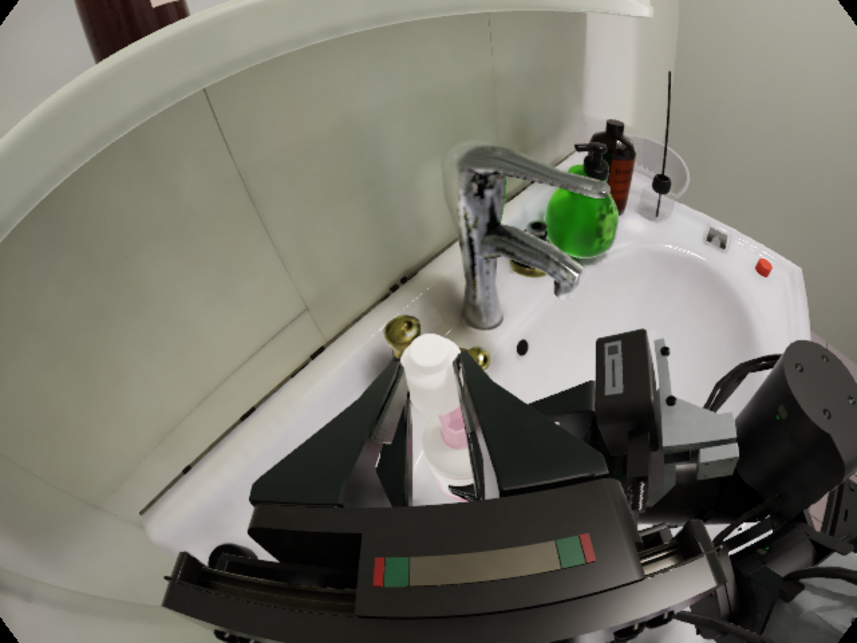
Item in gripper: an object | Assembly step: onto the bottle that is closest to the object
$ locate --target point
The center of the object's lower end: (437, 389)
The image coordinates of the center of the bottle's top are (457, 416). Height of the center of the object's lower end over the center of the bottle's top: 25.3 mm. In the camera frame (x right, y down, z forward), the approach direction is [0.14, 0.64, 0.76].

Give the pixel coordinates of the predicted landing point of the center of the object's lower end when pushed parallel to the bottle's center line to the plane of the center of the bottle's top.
(443, 415)

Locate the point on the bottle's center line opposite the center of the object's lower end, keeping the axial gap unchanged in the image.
(453, 390)

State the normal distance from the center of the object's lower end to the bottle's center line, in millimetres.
6.5
